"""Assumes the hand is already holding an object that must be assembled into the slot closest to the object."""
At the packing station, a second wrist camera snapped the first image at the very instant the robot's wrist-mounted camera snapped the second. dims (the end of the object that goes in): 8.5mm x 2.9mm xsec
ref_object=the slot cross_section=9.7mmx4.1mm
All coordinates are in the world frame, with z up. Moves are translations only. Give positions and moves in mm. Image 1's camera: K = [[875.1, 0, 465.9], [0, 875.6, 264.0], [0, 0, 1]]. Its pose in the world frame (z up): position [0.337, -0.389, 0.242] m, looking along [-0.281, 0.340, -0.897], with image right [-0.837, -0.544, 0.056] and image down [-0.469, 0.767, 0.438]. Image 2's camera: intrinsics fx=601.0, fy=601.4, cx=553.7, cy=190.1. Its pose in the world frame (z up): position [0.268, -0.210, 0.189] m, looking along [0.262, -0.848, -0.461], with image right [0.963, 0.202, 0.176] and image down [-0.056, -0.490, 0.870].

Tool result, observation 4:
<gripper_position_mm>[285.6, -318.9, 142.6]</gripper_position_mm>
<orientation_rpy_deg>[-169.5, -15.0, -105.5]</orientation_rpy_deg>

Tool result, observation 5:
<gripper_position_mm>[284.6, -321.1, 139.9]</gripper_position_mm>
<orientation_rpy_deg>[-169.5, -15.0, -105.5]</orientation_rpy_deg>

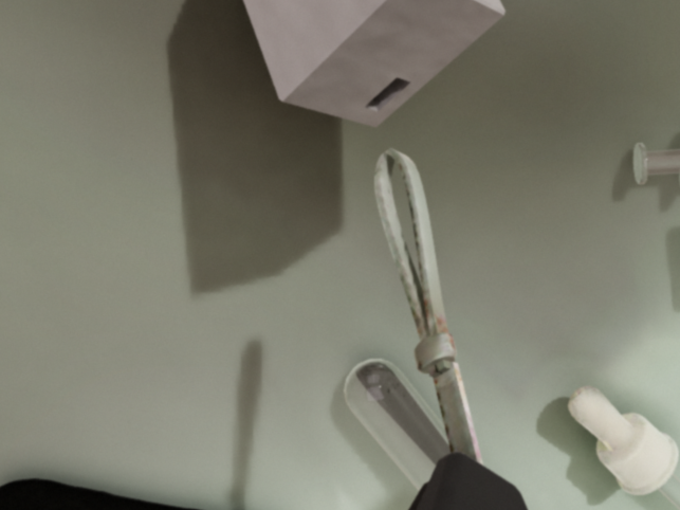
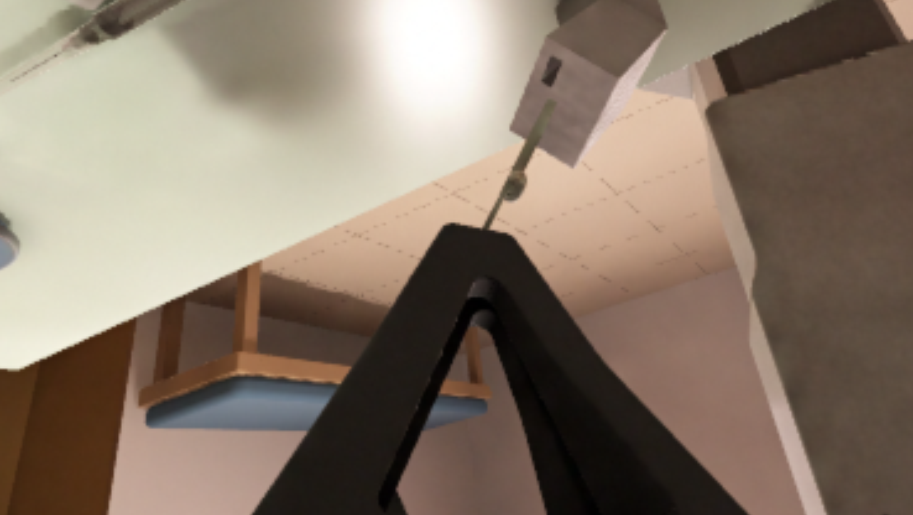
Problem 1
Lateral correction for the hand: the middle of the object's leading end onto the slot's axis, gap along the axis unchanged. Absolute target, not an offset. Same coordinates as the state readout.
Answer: [278.9, -320.8, 134.8]
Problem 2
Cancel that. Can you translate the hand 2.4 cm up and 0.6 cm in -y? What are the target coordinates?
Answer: [284.6, -327.1, 163.9]
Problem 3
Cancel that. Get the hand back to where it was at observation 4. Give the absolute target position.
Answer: [285.6, -318.9, 142.6]
